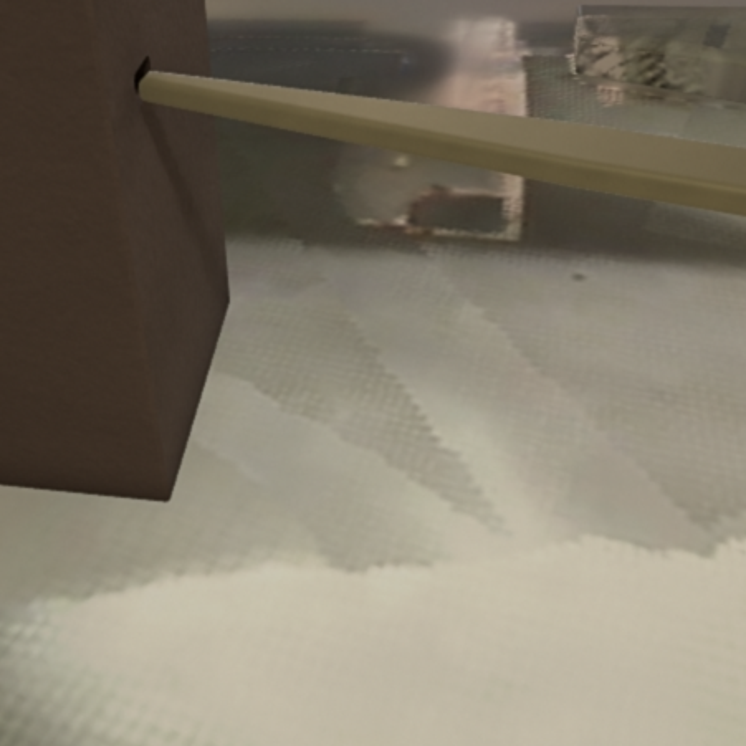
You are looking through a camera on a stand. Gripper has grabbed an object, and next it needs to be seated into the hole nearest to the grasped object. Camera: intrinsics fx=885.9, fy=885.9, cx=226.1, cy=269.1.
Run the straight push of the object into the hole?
Not yet. Swing the object's back end 8° toward the top of the picture and 8° away from the viewer, pivoting on its leading end. Roll it 5° clockwise, as seen from its back end. Shift the object 2.8 mm away from the viewer. Then push it straight in.
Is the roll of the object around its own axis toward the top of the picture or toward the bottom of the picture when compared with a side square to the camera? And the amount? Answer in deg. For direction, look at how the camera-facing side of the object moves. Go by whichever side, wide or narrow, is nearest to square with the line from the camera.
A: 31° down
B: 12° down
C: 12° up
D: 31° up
A
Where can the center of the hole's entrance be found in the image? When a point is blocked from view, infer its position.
(143, 81)
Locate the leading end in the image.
(144, 85)
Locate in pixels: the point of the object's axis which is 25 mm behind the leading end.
(386, 124)
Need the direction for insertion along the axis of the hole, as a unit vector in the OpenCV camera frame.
[-0.98, -0.05, 0.19]
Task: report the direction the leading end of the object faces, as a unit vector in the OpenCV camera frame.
[-0.93, -0.21, 0.30]
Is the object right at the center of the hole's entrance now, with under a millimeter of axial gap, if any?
yes
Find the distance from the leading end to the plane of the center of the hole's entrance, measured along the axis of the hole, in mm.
0.9 mm
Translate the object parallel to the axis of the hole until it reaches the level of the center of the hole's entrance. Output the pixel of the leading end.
(135, 85)
